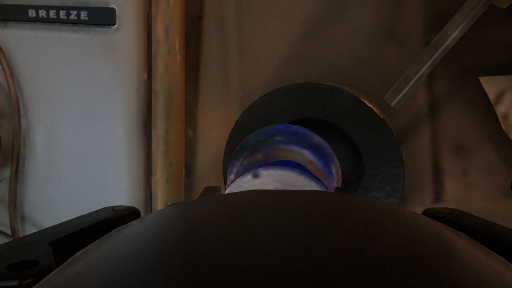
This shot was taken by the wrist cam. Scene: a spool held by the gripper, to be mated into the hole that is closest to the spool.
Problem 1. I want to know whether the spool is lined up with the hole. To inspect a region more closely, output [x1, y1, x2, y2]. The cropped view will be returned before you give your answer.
[150, 68, 370, 288]
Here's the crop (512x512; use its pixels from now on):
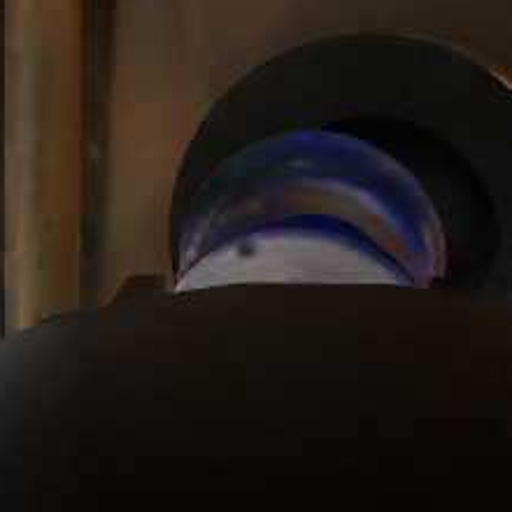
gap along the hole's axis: 18 mm
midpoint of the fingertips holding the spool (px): [296, 327]
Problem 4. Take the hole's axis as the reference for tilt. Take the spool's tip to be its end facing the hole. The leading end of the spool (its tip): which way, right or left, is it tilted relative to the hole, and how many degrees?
Left, 13°
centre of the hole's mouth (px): [365, 248]
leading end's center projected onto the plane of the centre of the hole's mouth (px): [325, 247]
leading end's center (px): [306, 266]
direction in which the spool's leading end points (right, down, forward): [0.07, -0.26, 0.96]
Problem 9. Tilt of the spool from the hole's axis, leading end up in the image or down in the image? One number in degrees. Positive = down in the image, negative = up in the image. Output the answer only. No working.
-6
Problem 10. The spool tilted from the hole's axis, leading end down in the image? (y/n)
no
